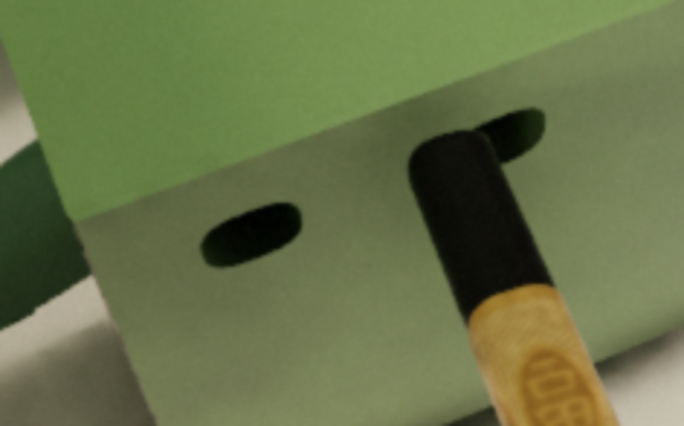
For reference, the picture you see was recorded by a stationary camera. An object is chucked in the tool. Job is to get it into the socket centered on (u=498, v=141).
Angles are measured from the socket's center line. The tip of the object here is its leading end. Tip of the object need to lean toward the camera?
Yes
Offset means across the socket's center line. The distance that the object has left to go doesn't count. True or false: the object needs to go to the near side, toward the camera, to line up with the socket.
False
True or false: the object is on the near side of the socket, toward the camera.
True
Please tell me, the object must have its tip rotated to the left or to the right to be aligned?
To the left.
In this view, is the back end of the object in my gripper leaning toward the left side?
Yes
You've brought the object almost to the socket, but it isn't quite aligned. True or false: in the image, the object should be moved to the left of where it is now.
False
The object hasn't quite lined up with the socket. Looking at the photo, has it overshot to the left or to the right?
It has overshot to the left.
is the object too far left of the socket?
yes
